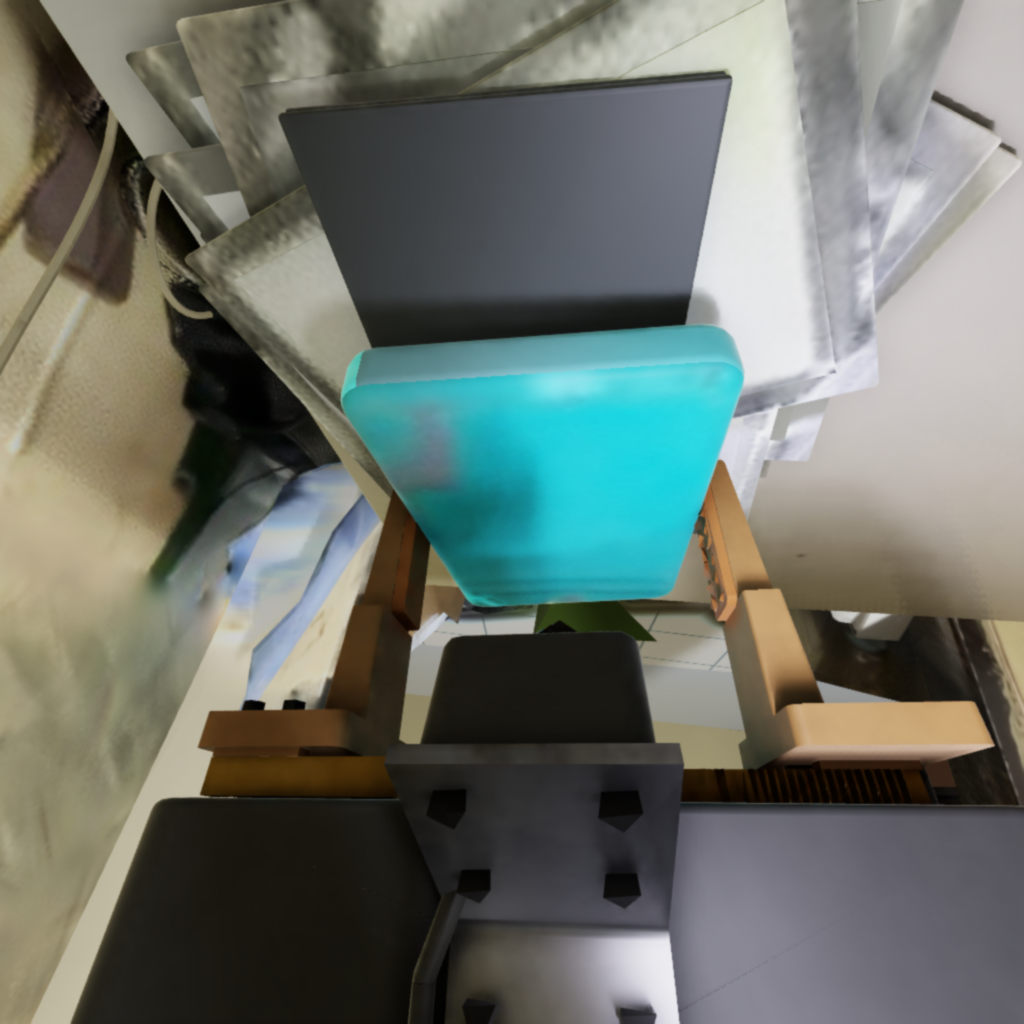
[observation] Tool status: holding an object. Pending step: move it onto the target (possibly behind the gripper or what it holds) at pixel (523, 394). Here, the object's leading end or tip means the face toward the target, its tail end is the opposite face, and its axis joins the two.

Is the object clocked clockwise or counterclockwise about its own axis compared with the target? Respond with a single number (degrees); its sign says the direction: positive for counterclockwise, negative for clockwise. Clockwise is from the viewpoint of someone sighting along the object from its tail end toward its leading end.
2
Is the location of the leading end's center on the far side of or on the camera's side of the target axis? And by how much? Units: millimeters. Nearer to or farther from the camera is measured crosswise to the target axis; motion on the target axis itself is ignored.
22.7 mm to the far side
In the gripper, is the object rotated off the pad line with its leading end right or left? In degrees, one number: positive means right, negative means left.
0
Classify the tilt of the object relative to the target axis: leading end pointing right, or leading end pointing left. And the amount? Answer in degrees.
7° left
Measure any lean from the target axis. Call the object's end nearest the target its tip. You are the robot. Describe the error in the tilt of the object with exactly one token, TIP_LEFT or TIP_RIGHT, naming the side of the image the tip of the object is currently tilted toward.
TIP_LEFT
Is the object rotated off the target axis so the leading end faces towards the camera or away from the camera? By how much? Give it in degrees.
3° towards
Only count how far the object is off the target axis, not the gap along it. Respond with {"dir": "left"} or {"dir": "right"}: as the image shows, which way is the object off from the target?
{"dir": "right"}
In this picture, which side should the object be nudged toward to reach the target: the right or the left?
It should be nudged toward the left.
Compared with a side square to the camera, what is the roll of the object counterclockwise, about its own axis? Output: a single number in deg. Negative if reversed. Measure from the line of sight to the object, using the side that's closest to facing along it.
4
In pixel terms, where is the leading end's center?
(556, 491)
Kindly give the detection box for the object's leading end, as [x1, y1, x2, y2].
[340, 298, 741, 577]
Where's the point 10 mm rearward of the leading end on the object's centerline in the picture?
(557, 525)
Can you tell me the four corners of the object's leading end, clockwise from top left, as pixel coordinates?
(340, 346), (741, 298), (670, 567), (472, 577)
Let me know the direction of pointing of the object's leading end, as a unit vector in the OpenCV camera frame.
[0.01, -0.87, 0.50]
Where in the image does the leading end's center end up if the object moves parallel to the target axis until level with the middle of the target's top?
(559, 461)
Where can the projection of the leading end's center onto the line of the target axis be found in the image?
(518, 425)
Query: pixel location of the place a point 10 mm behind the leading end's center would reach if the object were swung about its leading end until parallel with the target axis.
(552, 523)
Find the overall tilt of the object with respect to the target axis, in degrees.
8
